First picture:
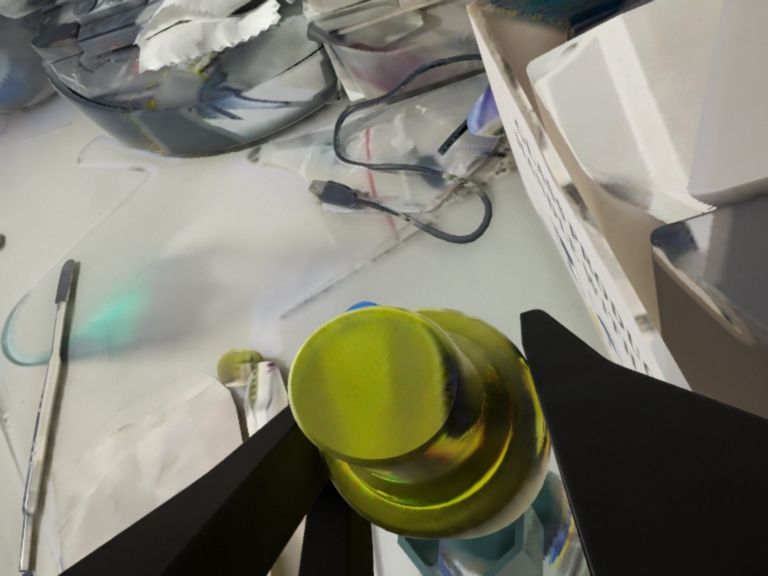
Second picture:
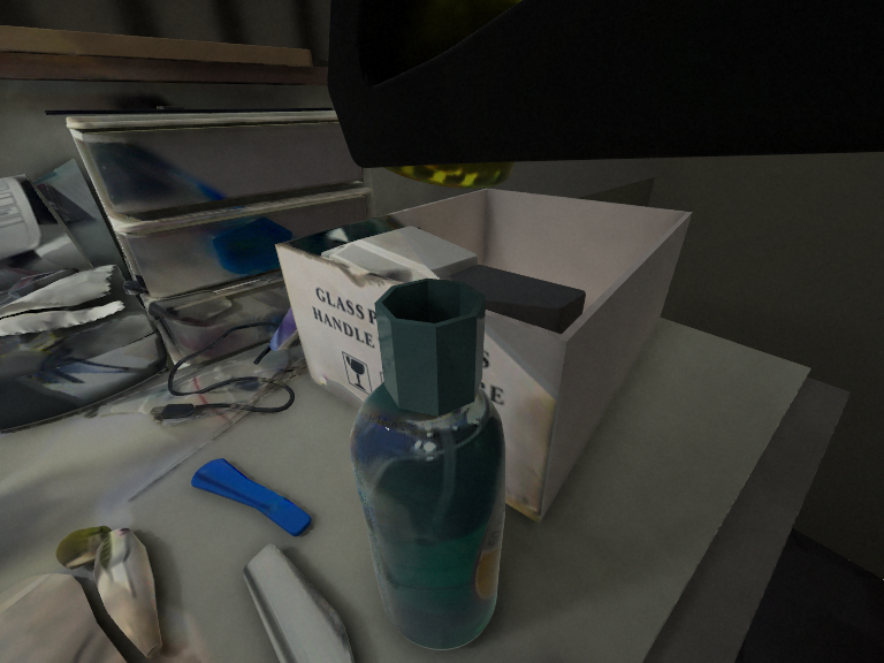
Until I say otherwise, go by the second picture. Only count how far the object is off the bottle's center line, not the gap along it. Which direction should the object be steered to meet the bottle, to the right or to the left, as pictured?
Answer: It should be steered to the left.
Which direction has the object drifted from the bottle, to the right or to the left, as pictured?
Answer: It has drifted to the right.
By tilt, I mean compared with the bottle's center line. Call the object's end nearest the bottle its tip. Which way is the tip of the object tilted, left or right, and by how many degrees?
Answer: Left, 11 degrees
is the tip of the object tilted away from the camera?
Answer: yes
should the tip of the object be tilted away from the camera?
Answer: no
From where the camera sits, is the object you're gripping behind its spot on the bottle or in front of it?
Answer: Behind
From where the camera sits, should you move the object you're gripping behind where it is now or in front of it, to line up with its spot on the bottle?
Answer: In front
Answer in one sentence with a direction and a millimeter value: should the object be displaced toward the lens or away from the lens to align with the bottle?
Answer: It should be displaced 6.9 mm toward the lens.
